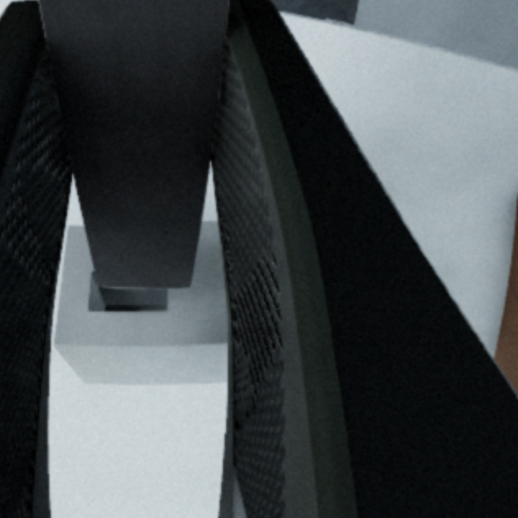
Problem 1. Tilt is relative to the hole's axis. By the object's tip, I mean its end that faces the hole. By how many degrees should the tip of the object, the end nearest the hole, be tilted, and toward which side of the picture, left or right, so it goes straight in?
4° to the right
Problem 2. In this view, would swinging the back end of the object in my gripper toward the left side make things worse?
No
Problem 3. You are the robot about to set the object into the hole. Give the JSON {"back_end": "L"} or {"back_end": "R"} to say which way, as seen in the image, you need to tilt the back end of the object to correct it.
{"back_end": "L"}
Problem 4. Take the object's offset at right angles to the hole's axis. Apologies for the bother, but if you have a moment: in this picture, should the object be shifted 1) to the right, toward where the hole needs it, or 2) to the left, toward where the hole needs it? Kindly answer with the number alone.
2
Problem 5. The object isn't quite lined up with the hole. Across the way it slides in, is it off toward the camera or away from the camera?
toward
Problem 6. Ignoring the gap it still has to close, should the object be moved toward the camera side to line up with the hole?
No
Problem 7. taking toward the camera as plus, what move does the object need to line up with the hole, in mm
-7 mm
